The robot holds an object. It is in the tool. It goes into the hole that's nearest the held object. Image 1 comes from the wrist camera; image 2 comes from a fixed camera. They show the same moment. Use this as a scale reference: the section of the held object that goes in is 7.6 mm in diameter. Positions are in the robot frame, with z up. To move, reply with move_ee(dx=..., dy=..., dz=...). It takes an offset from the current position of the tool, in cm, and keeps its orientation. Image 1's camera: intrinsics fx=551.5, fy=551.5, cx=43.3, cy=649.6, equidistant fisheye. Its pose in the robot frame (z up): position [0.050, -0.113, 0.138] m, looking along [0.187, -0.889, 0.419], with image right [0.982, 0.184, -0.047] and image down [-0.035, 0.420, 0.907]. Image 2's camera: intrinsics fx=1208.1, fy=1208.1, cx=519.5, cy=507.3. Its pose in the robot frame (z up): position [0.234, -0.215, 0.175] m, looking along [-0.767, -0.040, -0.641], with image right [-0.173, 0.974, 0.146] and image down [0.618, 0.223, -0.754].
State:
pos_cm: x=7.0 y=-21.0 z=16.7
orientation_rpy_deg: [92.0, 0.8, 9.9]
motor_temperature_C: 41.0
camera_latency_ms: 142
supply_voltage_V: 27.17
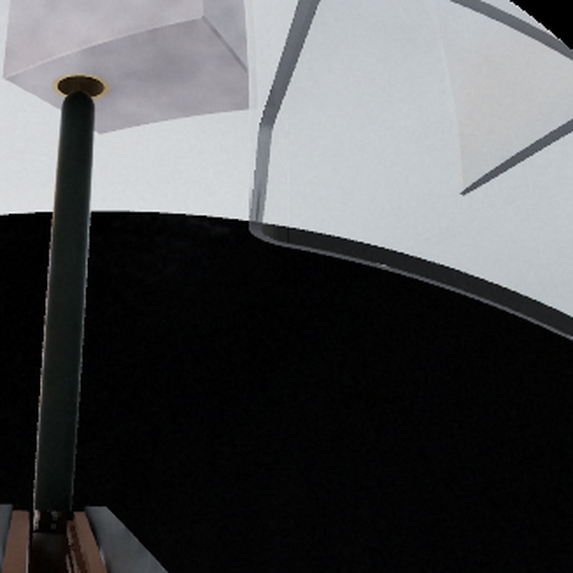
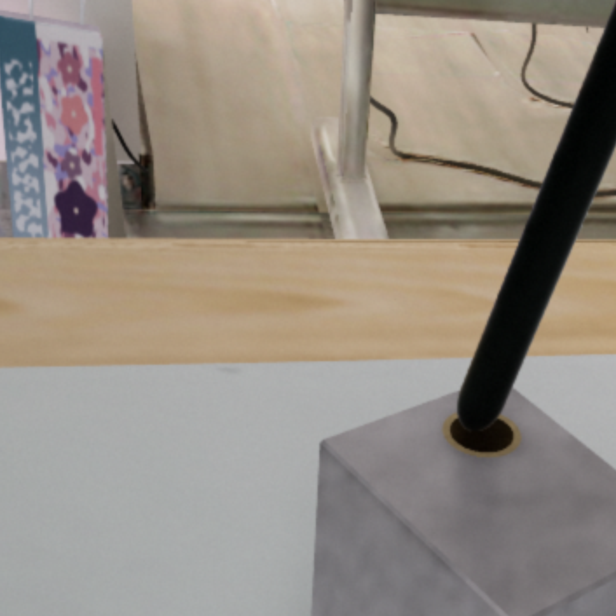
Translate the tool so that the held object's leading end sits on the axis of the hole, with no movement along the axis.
move_ee(dx=0.0, dy=0.2, dz=0.0)

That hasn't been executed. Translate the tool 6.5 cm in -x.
move_ee(dx=-6.5, dy=0.0, dz=0.0)
